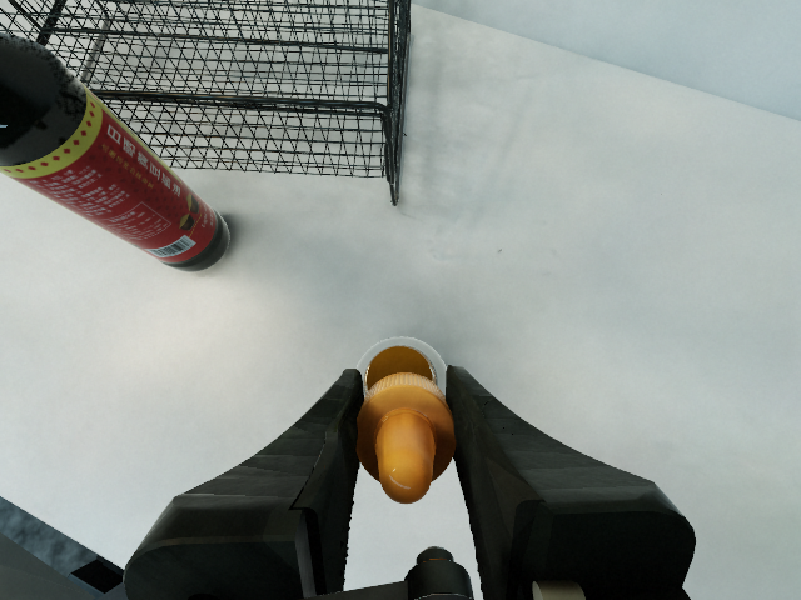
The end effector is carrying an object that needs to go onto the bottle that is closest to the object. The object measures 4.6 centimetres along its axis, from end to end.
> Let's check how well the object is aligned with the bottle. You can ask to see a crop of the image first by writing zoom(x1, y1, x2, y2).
zoom(280, 290, 540, 550)
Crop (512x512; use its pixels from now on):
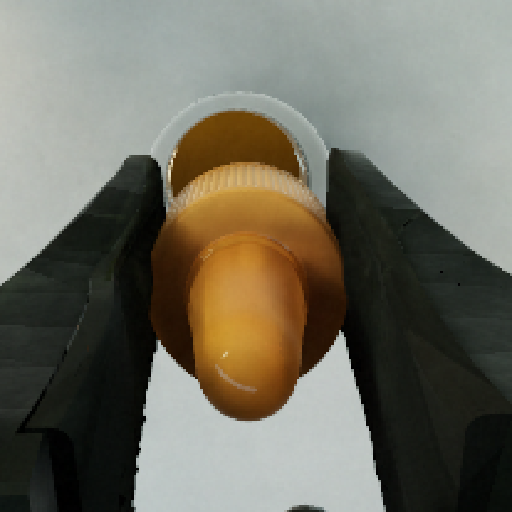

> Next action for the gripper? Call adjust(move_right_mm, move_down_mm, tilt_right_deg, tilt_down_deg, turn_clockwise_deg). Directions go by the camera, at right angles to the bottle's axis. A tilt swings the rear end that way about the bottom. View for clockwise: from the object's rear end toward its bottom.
adjust(-2.1, -13.4, 0, -14, 0)
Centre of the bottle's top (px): (235, 175)
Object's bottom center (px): (246, 251)
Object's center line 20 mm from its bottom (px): (247, 293)
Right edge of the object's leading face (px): (335, 251)
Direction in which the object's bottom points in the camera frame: [0.01, 0.04, 1.00]

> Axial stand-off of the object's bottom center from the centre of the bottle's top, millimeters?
Can't tell exactly from nearly end-on: about 3 to 17 mm. A look from the side would settle it.
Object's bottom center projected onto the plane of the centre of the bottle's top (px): (246, 247)
